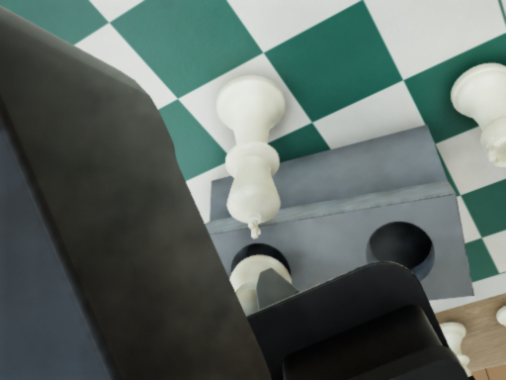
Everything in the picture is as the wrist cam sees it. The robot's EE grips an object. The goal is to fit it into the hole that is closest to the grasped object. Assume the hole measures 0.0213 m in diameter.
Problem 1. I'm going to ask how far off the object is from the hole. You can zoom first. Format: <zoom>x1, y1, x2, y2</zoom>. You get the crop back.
<zoom>190, 190, 350, 350</zoom>
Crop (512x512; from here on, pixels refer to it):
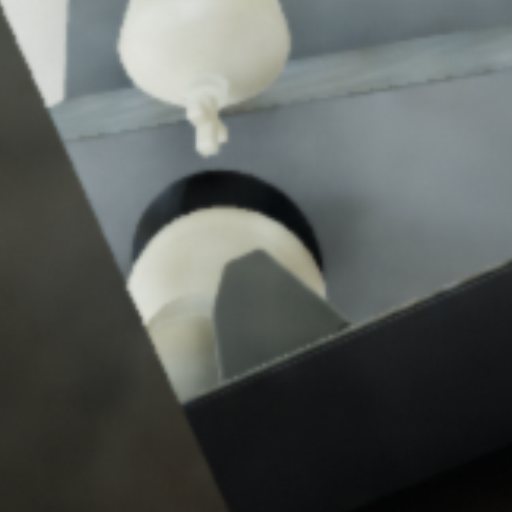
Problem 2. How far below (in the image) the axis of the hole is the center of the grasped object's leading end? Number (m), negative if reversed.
0.0015
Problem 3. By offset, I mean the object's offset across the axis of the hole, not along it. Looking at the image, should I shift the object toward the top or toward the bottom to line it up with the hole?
Shift it toward the top of the image.
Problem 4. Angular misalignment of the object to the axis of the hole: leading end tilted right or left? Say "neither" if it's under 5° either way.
Left
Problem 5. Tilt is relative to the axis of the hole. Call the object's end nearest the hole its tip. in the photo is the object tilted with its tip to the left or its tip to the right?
left
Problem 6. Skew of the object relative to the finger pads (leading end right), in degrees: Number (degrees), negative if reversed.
0
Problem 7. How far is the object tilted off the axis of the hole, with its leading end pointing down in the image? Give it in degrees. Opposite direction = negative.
3
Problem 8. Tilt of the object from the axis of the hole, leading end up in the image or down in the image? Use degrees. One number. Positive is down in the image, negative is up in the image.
3
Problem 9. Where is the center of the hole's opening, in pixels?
[225, 267]
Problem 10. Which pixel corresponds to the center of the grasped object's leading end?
[228, 303]
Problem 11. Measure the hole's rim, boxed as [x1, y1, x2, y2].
[131, 170, 322, 362]
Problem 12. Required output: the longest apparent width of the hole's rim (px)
199
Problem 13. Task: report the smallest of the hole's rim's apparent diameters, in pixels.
183
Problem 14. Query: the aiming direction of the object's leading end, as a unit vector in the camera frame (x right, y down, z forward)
[0.12, -0.09, 0.99]
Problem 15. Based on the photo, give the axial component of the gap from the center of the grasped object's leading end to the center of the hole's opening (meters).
0.0076
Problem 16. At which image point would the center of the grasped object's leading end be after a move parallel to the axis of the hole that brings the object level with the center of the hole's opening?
[245, 281]
